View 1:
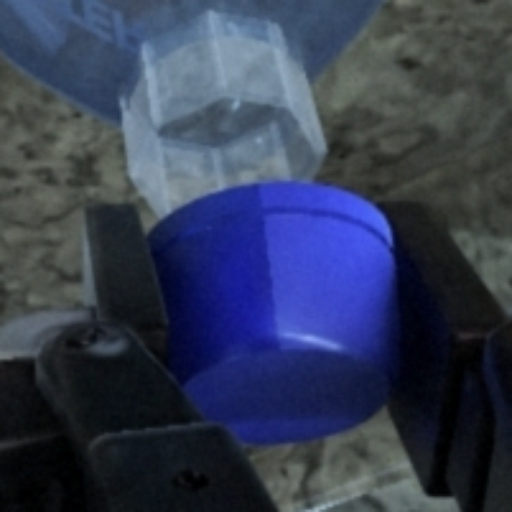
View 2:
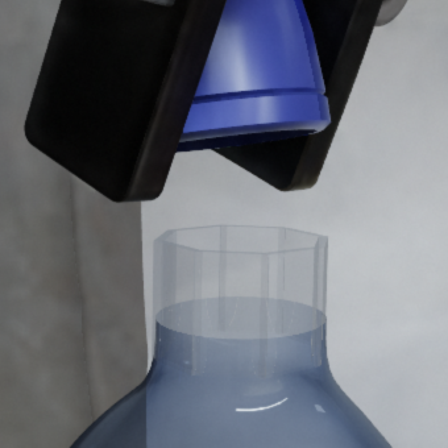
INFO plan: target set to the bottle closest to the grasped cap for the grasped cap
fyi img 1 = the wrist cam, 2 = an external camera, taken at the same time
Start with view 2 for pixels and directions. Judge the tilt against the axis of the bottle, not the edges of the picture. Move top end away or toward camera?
toward
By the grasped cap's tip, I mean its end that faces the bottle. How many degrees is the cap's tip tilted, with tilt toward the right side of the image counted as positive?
8°
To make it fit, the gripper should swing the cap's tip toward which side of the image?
Left
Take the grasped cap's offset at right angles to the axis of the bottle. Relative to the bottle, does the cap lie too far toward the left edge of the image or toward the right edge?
It lies too far toward the left edge.
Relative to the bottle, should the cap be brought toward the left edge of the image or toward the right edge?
It should be brought toward the right edge.
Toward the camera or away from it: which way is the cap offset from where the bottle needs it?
Toward
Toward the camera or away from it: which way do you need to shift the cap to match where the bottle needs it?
Away
